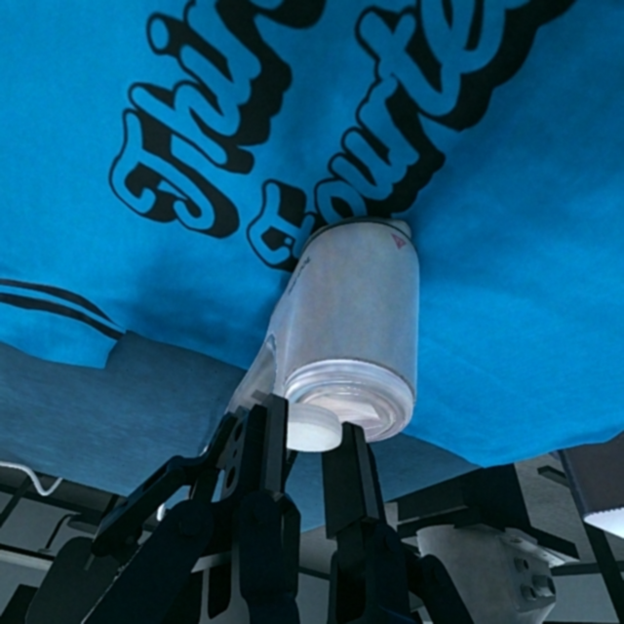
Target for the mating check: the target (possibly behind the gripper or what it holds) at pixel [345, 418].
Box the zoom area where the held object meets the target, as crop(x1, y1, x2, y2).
crop(150, 230, 430, 510)
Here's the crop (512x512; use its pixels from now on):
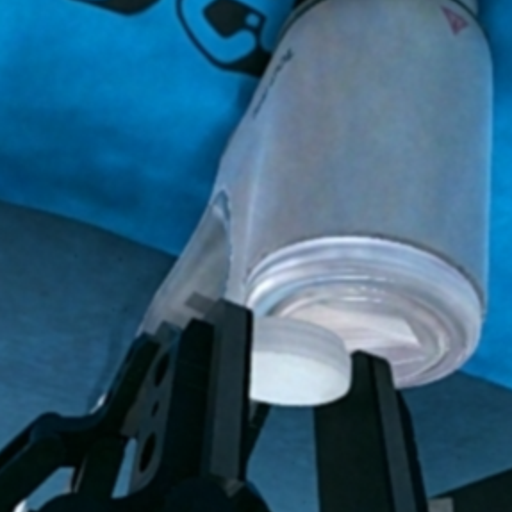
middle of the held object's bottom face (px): [285, 344]
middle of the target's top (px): [357, 344]
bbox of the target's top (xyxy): [273, 297, 444, 384]
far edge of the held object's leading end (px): [285, 368]
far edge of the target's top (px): [349, 383]
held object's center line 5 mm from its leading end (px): [283, 365]
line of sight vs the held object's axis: 66 degrees
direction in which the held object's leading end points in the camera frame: [0.10, -0.75, 0.65]
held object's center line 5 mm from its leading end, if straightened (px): [282, 365]
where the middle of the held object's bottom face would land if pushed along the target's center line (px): [288, 329]
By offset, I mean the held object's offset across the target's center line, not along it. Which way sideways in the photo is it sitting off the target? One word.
left
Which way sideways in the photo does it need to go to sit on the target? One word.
right
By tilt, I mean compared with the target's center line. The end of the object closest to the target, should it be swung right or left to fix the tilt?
It should be swung right.
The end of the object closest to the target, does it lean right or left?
It leans left.
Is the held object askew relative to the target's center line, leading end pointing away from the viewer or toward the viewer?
toward
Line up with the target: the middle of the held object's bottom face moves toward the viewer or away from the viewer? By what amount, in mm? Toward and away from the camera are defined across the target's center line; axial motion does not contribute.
away, 2.5 mm
